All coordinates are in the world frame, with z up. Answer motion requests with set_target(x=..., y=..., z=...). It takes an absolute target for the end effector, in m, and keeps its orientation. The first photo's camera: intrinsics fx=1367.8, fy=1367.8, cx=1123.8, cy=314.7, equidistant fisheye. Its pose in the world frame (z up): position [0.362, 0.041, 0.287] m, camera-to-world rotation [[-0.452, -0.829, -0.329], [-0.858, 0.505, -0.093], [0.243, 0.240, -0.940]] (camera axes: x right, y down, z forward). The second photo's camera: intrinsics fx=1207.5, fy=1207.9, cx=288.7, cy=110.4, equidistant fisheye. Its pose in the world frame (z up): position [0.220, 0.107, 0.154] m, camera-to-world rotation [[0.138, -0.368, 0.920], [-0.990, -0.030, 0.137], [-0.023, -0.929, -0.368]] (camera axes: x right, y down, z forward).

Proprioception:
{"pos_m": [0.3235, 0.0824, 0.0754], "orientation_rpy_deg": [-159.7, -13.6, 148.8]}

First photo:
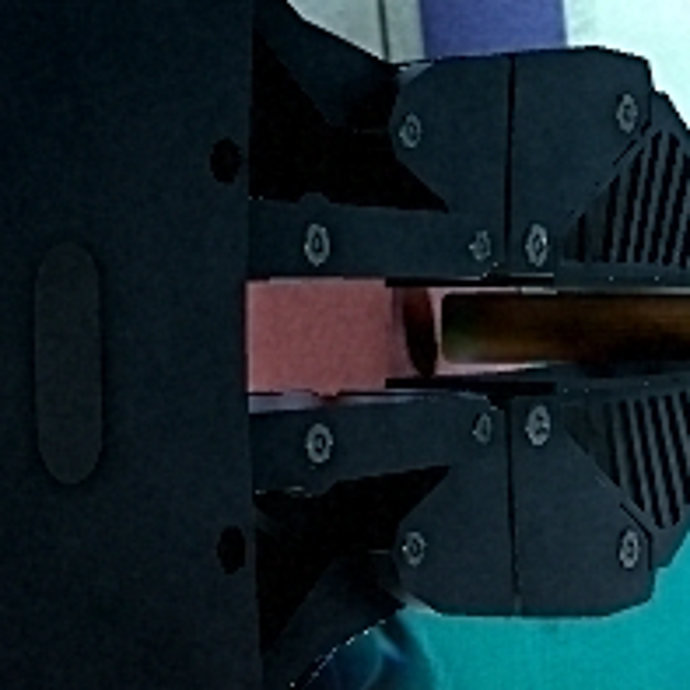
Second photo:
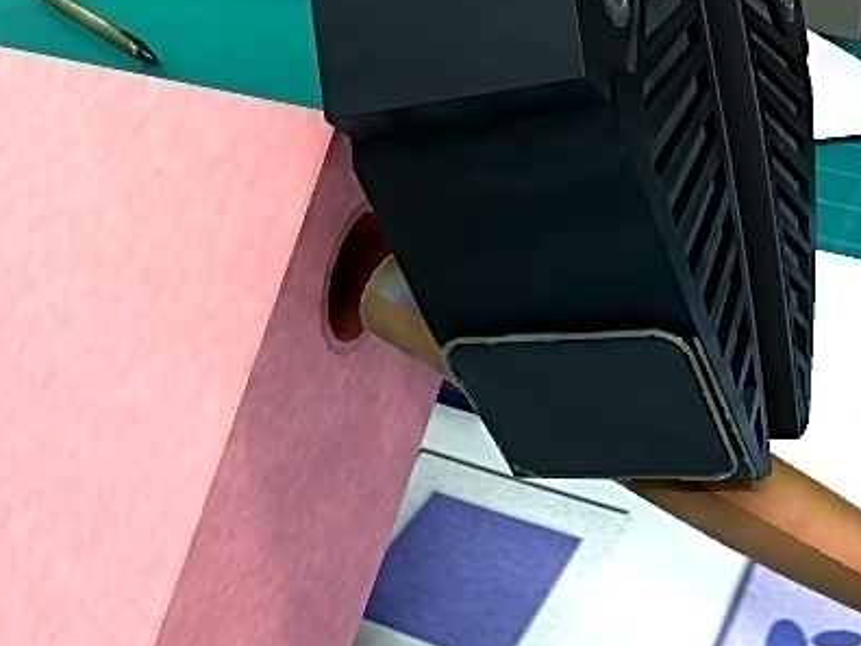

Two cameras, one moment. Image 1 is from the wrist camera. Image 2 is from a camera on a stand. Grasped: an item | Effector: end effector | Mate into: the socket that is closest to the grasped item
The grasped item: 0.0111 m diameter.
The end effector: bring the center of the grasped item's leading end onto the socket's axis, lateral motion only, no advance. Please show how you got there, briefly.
Now at [0.3235, 0.0824, 0.0754]
Move by [0.0007, -0.0003, 0.0000]
x: 0.3235 + 0.0007 = 0.3242
y: 0.0824 - 0.0003 = 0.0821
z: 0.0754 + 0.0000 = 0.0754
Answer: set_target(x=0.3242, y=0.0821, z=0.0754)
